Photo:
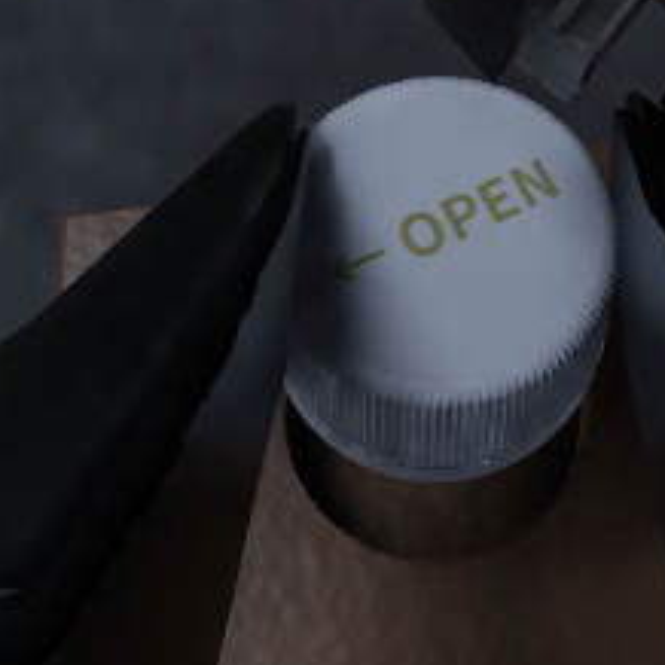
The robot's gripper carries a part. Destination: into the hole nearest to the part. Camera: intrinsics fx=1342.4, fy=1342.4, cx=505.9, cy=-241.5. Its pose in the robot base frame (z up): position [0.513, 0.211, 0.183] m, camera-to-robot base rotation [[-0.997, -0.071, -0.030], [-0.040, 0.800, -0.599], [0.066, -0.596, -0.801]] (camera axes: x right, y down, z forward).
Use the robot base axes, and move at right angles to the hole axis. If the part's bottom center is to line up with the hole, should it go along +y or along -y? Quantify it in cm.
+y, 0.10 cm
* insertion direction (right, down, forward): [-0.07, 0.60, 0.80]
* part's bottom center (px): (438, 307)
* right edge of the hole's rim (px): (590, 385)
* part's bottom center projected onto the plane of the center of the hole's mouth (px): (432, 372)
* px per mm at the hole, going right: 9.5
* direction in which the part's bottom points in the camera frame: [-0.06, 0.75, 0.66]
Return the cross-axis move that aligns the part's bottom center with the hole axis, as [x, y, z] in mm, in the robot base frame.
[-0.5, 1.0, 0.0]
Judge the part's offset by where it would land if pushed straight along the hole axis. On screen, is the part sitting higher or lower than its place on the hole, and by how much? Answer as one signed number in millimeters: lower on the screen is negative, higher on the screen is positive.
+1.0 mm
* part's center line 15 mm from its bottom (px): (442, 221)
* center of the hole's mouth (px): (436, 382)
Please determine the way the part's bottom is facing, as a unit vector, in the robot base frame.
[-0.02, 0.20, -0.98]
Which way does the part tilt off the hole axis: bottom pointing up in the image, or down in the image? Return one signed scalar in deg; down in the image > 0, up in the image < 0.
12
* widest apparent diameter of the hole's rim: 336 px
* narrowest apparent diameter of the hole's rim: 309 px
